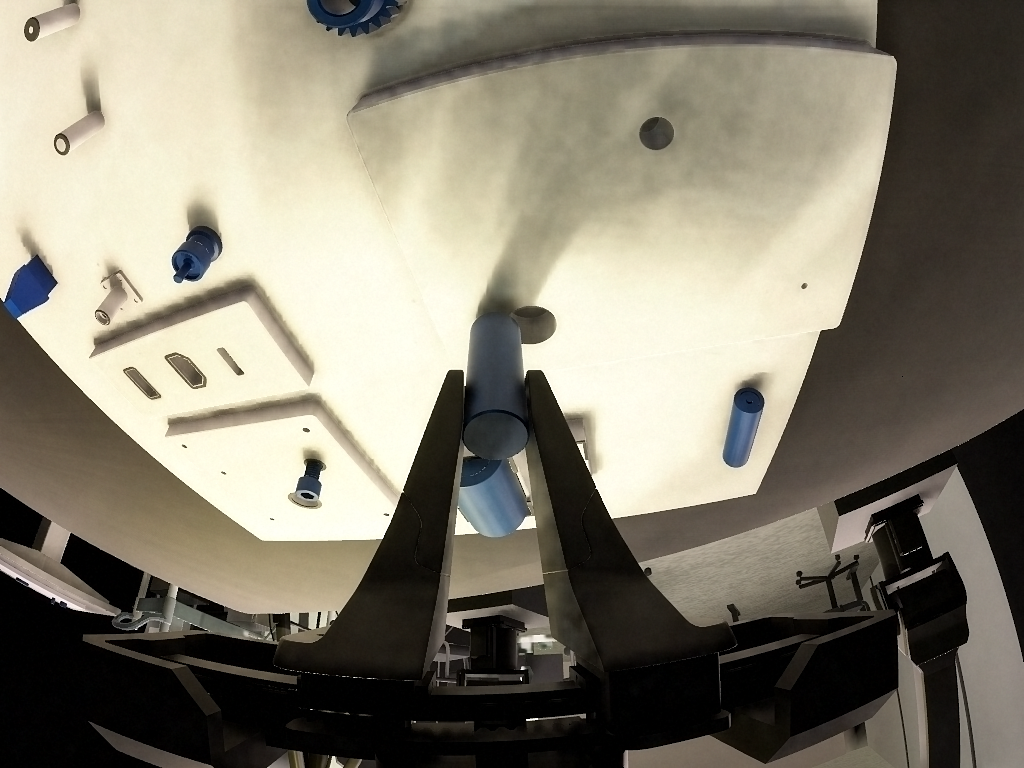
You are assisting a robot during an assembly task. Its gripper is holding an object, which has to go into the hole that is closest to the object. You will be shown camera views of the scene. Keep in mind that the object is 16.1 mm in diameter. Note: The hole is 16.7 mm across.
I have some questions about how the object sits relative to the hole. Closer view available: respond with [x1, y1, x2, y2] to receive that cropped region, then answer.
[420, 300, 680, 560]
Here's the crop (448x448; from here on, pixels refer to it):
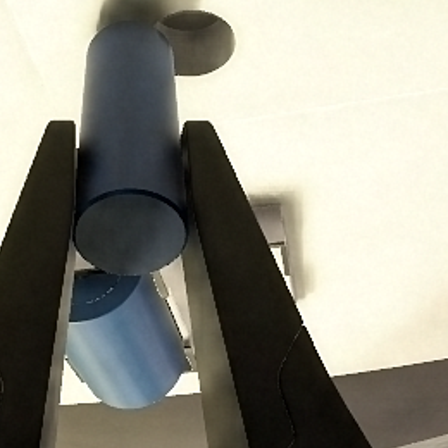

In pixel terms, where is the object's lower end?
(129, 57)

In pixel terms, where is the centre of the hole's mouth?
(191, 44)

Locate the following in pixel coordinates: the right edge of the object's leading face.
(172, 56)

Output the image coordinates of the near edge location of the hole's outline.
(191, 10)

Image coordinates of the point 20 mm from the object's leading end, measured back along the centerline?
(129, 117)

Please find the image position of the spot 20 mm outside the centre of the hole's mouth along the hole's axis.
(195, 122)

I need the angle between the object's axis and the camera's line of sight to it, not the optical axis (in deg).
30

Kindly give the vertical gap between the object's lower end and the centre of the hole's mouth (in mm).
3.7

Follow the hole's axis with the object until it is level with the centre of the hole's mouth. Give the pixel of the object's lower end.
(129, 44)

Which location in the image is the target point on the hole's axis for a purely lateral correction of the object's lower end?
(192, 58)

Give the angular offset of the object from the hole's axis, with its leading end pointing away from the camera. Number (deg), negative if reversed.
13

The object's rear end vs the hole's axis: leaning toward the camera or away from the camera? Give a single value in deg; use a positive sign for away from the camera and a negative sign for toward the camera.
-13

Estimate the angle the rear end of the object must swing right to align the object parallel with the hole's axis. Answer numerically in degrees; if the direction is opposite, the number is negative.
-1

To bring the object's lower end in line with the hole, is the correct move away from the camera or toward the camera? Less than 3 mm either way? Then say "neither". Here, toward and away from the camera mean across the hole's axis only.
neither

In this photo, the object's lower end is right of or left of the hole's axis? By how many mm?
11.6 mm left

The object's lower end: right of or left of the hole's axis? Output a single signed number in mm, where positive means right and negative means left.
-11.6
